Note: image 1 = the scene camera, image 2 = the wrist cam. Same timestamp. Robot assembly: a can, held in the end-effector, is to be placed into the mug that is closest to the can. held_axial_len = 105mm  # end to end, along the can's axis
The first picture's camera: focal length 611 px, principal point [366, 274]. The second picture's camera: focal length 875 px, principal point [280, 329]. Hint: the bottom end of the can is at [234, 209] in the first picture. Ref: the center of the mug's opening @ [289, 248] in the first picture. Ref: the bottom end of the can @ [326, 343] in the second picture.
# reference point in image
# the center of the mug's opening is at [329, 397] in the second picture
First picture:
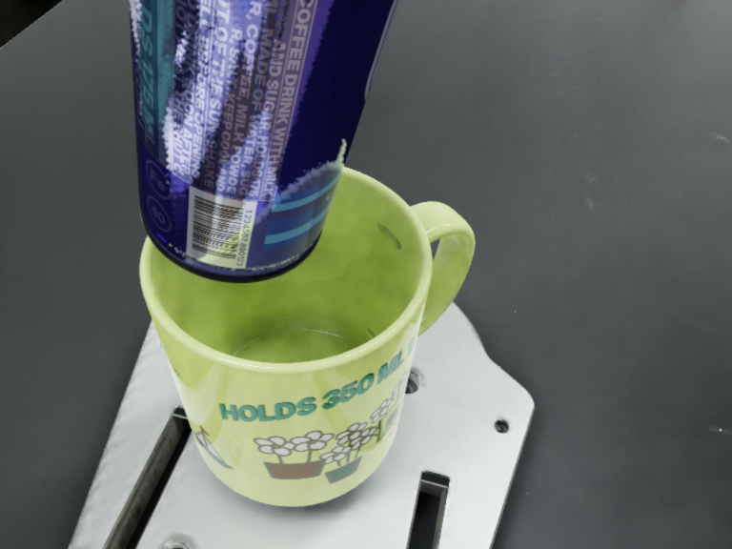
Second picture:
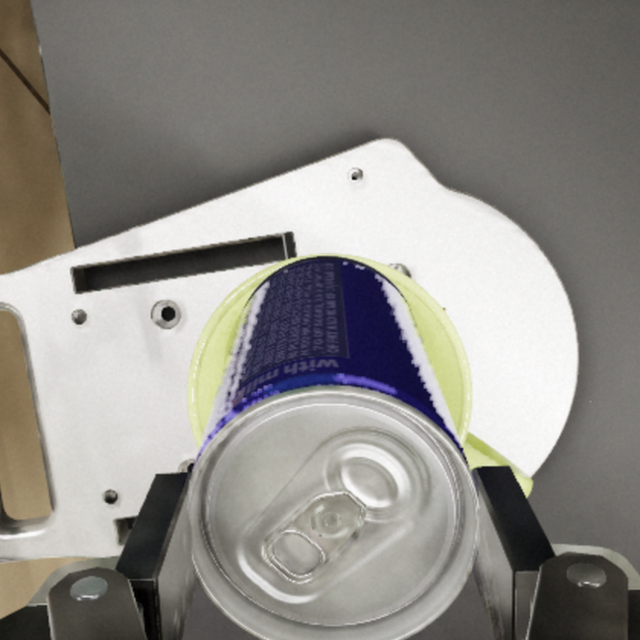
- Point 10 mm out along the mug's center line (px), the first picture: [288, 224]
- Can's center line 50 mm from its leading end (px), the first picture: [255, 67]
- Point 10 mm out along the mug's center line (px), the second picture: [330, 402]
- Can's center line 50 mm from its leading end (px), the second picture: [328, 410]
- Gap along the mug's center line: 0.0096 m
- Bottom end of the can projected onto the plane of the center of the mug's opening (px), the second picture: [325, 340]
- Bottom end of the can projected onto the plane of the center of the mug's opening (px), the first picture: [238, 232]
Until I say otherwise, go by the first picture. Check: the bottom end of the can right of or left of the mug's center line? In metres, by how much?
Left, 0.0147 m
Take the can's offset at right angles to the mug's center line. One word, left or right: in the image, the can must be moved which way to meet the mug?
right
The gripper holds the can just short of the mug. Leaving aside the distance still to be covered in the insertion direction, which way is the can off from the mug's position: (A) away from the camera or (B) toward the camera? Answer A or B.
A
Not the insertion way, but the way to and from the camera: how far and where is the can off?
8.3 mm too far from the camera
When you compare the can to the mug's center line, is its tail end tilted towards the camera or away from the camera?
Towards
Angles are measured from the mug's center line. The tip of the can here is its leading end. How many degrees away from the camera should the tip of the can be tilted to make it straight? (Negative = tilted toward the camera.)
-8°
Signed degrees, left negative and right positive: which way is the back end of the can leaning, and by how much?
+10°
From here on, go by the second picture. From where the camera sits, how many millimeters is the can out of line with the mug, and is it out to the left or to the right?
1.1 mm, to the left
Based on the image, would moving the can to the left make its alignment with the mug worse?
Yes
